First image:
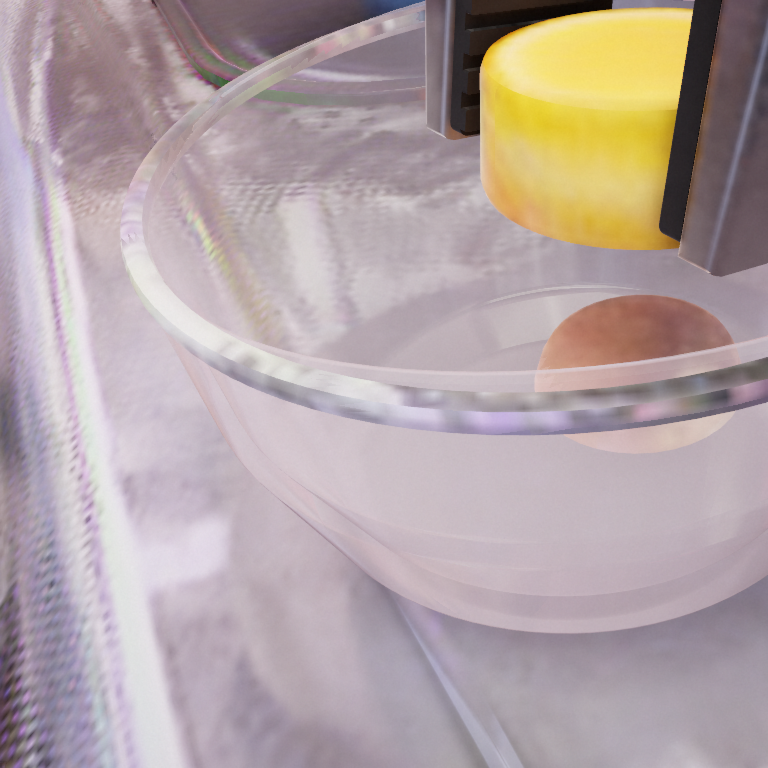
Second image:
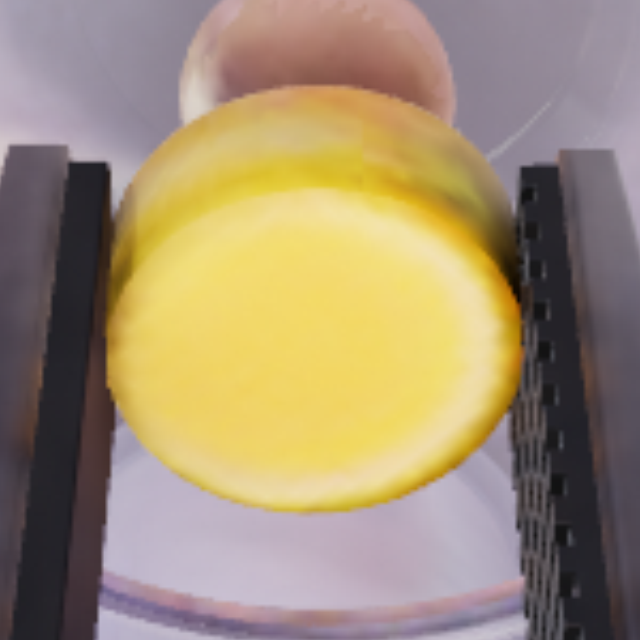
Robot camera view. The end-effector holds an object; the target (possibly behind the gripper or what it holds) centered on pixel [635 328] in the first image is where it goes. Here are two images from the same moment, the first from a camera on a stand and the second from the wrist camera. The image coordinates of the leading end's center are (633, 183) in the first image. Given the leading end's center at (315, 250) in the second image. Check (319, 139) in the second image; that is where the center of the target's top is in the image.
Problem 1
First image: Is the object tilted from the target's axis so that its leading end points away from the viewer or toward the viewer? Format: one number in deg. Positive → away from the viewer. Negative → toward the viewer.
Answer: -3
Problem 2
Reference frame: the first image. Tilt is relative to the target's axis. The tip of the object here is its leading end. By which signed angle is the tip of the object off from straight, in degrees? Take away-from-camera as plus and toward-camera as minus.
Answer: -3°
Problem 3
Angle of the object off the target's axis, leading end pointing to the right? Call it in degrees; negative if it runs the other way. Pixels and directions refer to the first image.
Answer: -3
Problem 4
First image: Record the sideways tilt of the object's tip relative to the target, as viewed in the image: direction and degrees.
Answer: Left, 3°
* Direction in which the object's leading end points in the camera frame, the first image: [0.09, 0.80, 0.59]
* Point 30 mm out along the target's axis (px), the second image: (313, 325)
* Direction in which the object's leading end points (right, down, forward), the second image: [-0.06, -0.58, 0.81]
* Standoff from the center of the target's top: 19.4 mm
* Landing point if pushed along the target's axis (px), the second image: (319, 136)
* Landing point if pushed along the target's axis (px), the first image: (633, 329)
